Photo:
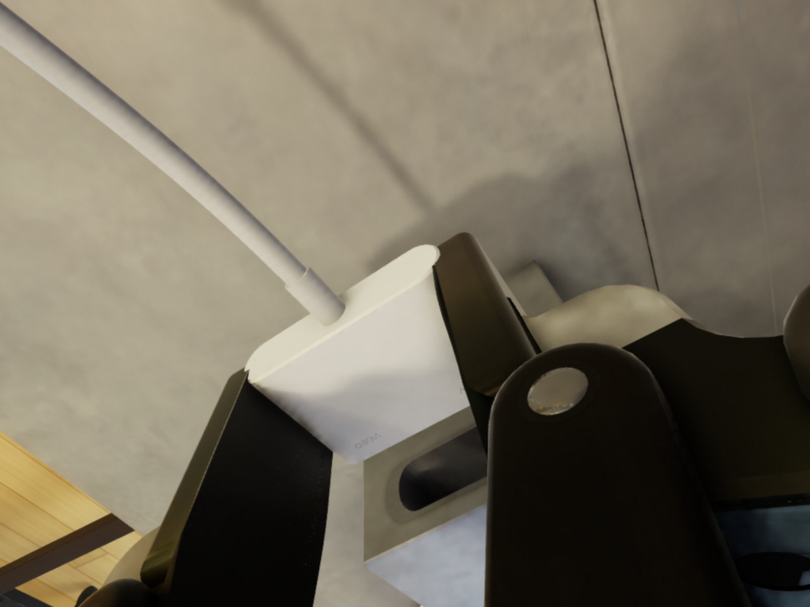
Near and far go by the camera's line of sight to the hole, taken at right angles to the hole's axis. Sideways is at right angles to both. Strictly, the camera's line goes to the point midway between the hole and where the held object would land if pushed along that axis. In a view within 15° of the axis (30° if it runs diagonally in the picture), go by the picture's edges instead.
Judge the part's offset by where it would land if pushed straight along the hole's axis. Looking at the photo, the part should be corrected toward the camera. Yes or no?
No

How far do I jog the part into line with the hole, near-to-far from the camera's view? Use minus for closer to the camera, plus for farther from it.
+9 mm

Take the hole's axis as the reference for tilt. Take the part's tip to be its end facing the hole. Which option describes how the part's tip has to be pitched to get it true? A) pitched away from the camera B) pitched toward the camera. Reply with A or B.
B

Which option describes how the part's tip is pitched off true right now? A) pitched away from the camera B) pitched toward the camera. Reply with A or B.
A
